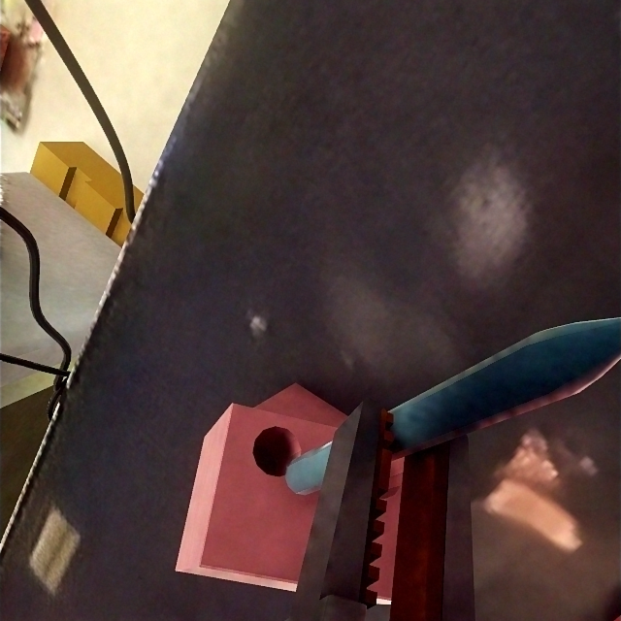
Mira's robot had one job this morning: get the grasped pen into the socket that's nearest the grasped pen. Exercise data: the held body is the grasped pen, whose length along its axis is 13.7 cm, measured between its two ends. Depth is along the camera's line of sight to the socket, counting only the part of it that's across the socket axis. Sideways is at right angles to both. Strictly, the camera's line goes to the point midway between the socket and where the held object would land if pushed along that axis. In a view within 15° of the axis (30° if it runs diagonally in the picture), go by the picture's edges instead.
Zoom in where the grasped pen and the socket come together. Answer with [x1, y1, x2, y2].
[190, 420, 380, 610]
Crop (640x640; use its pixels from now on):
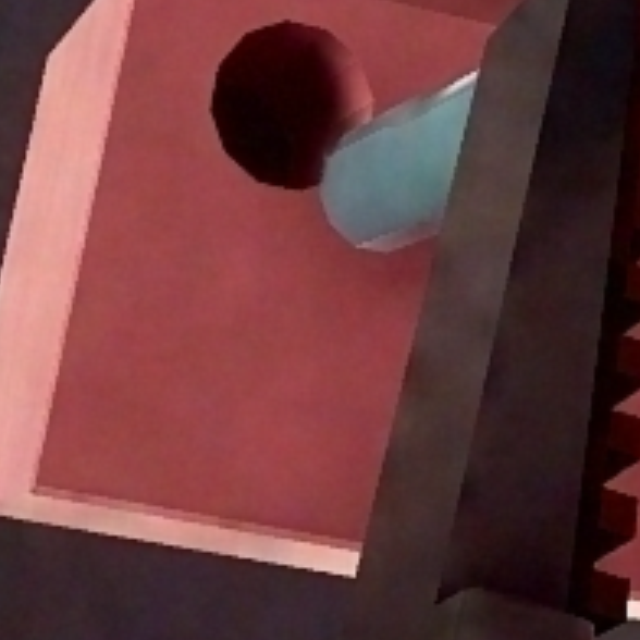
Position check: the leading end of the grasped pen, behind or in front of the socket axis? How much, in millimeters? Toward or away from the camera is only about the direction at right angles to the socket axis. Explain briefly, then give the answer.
Leading end at [375, 189], socket at [293, 104]
Gap along the axis ≈ 6.8 mm
Pushed straight in, it lands at [353, 200]
Its miss has a component of 6.1 px away from the viewer
Scale that way ≈ 10.43 px/mm
Offset = 6.1 / 10.43 = 0.6 mm
Answer: 0.6 mm behind
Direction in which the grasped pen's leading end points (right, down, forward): [-0.31, 0.35, 0.88]
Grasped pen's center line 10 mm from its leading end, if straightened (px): [409, 172]
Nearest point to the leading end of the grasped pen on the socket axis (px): [312, 90]
